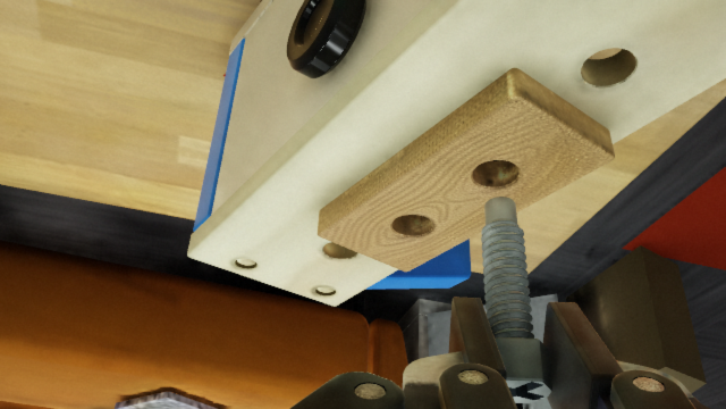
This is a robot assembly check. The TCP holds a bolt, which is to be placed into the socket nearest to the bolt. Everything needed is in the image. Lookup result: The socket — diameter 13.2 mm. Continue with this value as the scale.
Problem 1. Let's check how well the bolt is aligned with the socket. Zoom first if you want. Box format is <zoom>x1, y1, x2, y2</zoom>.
<zoom>390, 110, 590, 310</zoom>
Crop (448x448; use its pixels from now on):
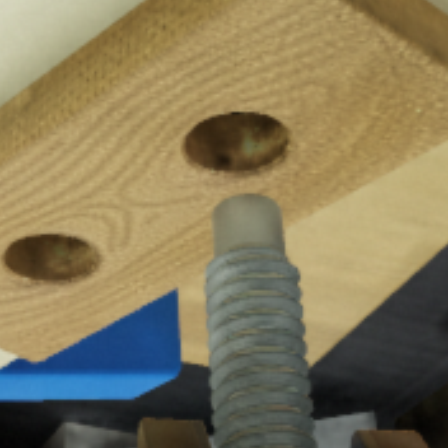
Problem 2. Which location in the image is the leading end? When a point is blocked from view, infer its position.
(246, 210)
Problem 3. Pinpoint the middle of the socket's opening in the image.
(237, 145)
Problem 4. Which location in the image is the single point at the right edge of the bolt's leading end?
(281, 207)
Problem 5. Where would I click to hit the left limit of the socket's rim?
(184, 150)
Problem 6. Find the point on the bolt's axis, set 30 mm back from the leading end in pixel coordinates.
(264, 435)
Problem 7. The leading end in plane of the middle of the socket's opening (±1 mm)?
no
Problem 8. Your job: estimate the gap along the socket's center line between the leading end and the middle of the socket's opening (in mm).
11.2 mm
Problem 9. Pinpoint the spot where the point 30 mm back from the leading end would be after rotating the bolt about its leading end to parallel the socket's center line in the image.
(265, 434)
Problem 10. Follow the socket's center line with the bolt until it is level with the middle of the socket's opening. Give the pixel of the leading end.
(239, 136)
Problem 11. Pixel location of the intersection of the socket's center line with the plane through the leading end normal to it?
(243, 219)
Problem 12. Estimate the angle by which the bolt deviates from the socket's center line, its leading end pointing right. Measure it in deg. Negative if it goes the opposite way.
0
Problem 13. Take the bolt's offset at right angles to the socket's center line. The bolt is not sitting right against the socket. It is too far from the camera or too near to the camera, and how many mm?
Too near to the camera, by 1.8 mm.
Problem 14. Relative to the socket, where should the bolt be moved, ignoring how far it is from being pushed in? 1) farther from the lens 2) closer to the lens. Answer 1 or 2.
1
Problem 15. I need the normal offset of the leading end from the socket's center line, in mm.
1.9 mm
